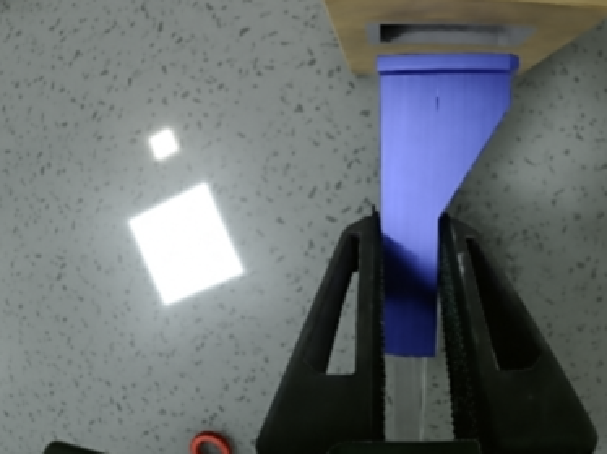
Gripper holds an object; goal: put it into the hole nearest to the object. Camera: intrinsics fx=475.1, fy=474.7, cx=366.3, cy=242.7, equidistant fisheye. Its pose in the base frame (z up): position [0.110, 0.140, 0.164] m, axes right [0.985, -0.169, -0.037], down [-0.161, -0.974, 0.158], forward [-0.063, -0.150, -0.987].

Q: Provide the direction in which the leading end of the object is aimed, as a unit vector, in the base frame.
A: [0.16, 0.99, 0.01]
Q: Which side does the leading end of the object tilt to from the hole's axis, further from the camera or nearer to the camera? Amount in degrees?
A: Nearer, 0.3 deg
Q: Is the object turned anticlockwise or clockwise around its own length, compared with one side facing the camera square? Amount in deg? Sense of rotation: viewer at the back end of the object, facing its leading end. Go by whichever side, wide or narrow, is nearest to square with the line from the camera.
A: Anticlockwise, 2.9 deg
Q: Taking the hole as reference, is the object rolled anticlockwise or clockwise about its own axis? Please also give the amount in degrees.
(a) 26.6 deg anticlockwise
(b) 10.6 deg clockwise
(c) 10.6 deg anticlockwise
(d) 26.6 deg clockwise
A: c
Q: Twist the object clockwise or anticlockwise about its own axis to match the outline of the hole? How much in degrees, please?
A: Clockwise, 10.6 deg
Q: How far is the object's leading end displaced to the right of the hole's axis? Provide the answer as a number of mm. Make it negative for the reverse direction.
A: -0.2
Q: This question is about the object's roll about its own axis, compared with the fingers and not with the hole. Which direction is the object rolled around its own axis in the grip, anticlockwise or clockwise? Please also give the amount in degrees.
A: Anticlockwise, 11.3 deg
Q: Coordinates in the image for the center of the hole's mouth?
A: (449, 34)
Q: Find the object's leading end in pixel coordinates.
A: (449, 60)
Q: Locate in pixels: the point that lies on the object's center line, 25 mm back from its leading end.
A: (450, 161)
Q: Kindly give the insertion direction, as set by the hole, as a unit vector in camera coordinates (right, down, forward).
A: [-0.02, -0.99, -0.16]
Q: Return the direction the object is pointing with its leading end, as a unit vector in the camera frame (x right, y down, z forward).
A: [-0.01, -0.99, -0.16]
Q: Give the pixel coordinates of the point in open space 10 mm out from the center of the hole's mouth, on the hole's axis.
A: (450, 73)
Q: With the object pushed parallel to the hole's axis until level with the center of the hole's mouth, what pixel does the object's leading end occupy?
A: (448, 34)
